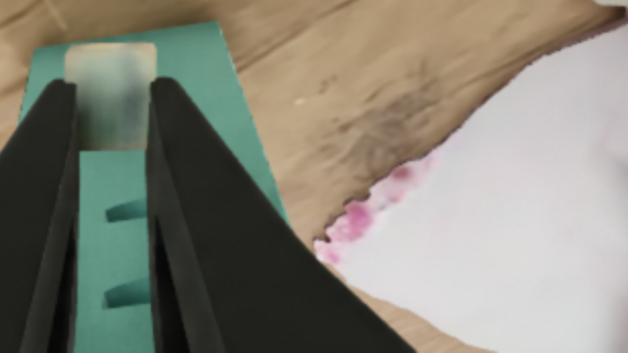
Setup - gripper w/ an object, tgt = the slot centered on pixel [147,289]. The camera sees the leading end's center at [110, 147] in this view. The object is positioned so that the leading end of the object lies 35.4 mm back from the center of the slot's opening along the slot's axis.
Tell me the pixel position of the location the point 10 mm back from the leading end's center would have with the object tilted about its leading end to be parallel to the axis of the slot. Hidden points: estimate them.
[96, 77]
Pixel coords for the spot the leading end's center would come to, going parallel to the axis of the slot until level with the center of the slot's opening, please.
[151, 346]
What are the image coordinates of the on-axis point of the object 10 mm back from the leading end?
[110, 85]
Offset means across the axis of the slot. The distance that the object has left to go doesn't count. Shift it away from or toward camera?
Away
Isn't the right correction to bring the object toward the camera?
No
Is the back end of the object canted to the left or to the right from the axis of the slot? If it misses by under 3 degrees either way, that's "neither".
right
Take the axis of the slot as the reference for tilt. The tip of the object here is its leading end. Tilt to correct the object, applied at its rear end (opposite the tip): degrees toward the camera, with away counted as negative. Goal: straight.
-11.5°
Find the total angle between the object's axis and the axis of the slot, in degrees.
14.1
